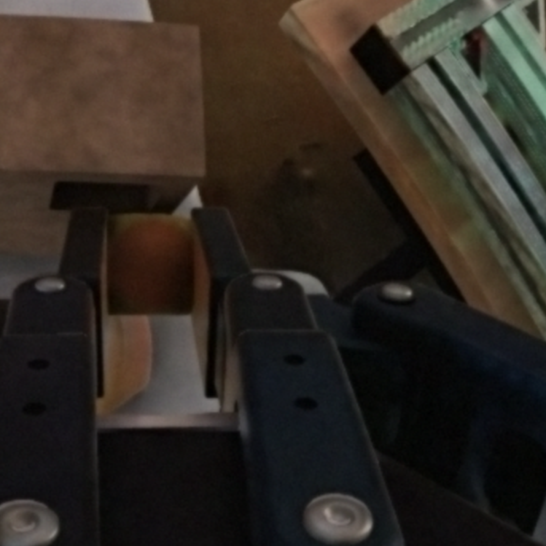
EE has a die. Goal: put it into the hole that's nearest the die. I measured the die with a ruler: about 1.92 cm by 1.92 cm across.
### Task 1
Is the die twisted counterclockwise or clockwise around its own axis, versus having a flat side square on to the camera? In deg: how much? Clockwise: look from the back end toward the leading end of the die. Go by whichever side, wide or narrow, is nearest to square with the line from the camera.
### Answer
Clockwise, 11 degrees
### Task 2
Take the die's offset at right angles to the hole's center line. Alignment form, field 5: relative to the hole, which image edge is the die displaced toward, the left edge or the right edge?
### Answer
Right edge
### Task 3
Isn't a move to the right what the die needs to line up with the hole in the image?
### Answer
No
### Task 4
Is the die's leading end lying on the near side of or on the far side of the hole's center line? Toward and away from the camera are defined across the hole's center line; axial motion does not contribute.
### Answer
Far side
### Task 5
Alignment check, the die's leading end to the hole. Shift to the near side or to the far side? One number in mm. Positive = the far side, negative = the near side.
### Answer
-9.8
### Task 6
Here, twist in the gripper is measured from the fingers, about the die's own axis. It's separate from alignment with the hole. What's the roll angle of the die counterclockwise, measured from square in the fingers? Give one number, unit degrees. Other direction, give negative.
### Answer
-10
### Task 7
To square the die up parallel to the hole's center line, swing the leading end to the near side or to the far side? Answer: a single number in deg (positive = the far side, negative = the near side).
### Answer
7
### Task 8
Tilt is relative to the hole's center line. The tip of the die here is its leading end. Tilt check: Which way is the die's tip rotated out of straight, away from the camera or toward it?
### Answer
The tip is rotated 7° toward the camera.
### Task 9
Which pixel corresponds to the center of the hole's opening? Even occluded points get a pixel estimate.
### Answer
x=105, y=198
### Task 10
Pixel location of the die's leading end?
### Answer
x=143, y=218
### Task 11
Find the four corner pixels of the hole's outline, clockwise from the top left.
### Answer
x=55, y=181, x=169, y=185, x=148, y=212, x=48, y=209
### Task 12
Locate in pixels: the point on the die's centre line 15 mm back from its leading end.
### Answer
x=143, y=294
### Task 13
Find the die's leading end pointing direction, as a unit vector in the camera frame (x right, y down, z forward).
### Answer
[0.01, -1.00, 0.08]
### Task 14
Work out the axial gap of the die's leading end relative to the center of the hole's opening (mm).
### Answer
1.7 mm
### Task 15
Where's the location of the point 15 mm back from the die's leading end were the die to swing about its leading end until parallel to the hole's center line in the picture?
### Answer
x=144, y=293
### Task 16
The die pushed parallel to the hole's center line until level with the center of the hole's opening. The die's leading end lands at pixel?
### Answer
x=143, y=210
